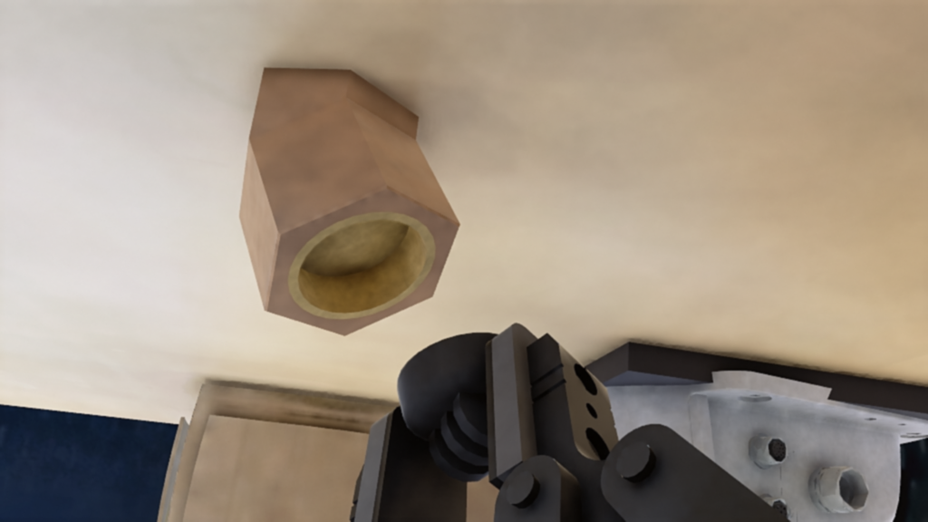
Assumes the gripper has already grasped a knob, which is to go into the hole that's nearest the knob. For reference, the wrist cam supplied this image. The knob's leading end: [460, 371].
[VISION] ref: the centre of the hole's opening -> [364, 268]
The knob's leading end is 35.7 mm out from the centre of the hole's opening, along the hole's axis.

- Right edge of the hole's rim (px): [425, 243]
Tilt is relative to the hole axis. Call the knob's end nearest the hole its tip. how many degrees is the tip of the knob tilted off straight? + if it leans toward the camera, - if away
-1.6°
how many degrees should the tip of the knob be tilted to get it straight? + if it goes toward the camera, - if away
+1.6°
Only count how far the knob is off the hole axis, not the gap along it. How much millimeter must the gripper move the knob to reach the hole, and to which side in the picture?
11 mm to the left
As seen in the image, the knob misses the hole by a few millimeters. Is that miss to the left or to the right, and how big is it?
To the right, 11 mm
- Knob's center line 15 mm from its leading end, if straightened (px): [488, 432]
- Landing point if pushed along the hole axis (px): [406, 250]
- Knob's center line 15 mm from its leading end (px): [479, 434]
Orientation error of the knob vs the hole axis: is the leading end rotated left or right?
Right
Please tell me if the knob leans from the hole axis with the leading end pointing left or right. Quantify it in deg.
7.0° right
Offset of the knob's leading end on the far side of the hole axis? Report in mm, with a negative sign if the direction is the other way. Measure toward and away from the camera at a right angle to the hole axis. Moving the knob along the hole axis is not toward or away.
0
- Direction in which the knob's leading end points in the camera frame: [-0.24, -0.73, 0.64]
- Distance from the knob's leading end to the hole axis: 11 mm
